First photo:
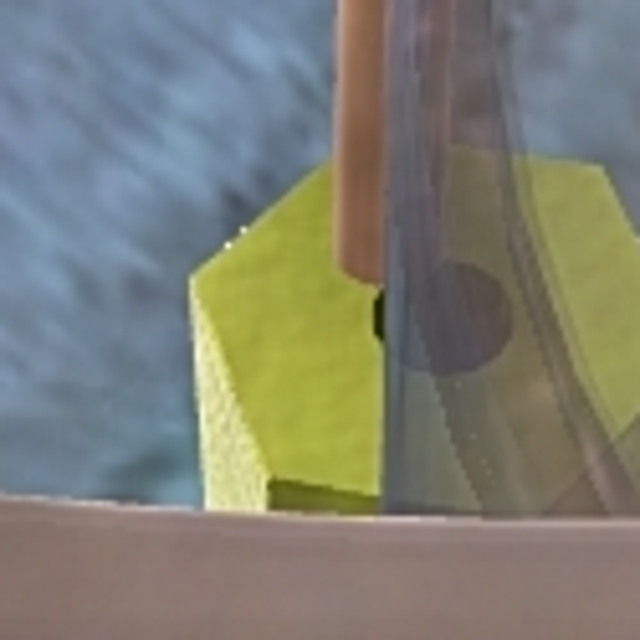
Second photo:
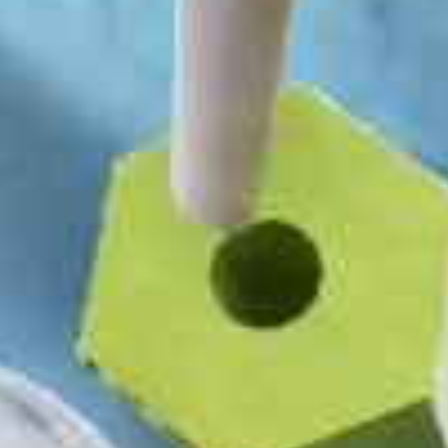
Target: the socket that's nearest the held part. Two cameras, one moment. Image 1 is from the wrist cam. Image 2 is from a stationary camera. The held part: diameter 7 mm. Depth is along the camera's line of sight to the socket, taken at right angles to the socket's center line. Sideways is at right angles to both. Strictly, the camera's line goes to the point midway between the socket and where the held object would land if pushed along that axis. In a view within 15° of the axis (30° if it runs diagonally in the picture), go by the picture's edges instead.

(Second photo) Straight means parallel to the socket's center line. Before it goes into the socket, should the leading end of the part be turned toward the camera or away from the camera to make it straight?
toward
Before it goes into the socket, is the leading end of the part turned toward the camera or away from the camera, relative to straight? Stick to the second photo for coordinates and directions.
away
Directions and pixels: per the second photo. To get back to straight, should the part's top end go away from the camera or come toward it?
Away
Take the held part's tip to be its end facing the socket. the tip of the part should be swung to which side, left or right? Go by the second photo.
right
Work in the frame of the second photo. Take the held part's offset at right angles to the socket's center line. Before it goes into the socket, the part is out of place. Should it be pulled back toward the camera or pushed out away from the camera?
Pulled back
